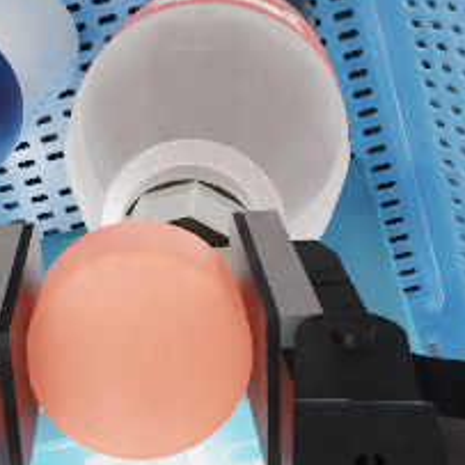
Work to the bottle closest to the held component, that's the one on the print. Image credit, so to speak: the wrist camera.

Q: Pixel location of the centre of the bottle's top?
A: (181, 279)

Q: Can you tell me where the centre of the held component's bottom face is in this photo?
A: (140, 315)

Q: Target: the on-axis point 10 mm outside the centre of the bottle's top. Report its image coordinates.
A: (176, 307)

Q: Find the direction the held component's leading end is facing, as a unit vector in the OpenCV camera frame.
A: [-0.01, -0.24, 0.97]

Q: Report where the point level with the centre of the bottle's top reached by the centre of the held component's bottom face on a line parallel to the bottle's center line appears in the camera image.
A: (150, 275)

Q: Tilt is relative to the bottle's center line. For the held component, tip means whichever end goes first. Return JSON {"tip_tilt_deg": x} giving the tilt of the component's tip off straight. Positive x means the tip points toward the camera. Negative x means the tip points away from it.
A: {"tip_tilt_deg": -7}

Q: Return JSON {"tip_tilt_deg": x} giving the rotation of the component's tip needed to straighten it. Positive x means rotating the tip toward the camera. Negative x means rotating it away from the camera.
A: {"tip_tilt_deg": 7}

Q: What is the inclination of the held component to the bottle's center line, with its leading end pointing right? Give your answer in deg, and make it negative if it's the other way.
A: -5

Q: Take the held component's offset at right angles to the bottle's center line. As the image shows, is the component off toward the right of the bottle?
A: No
